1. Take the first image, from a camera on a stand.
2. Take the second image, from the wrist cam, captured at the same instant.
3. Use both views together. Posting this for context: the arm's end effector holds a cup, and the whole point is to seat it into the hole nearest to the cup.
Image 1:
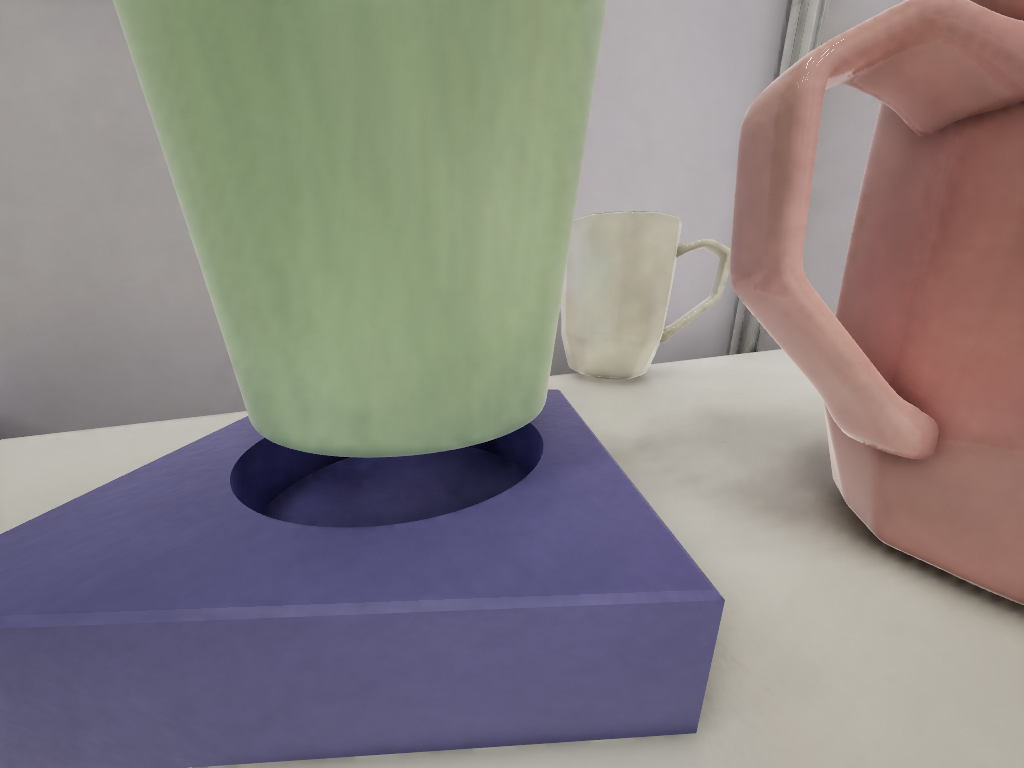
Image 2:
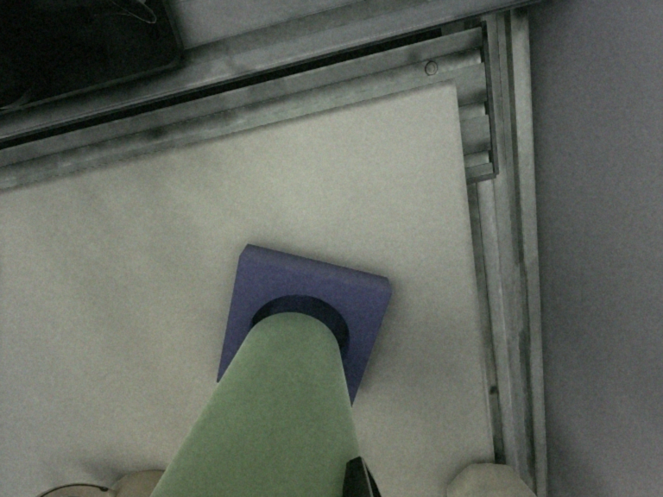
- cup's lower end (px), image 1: (414, 403)
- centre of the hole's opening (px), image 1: (406, 438)
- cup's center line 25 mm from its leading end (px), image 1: (409, 293)
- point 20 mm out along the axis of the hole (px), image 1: (402, 358)
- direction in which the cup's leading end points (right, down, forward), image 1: [-0.02, 0.97, 0.24]
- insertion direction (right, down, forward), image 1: [-0.02, 0.97, 0.24]
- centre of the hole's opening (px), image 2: (298, 340)
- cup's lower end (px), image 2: (292, 352)
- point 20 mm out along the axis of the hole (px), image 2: (295, 359)
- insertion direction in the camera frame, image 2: [0.01, -0.35, 0.94]
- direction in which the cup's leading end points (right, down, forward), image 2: [0.01, -0.35, 0.94]
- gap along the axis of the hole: 9.9 mm
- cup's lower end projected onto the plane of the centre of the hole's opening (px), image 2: (293, 343)
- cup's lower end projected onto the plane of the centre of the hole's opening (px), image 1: (416, 442)
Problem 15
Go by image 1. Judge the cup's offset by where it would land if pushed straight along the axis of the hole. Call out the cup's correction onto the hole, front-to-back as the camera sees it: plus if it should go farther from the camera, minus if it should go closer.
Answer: +3.4 mm
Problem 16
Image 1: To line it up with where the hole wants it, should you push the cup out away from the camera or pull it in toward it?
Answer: Push out
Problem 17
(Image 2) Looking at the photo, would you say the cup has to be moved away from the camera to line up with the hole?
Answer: No
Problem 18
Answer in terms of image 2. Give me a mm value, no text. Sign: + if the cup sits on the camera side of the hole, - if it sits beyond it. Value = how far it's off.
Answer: -2.8
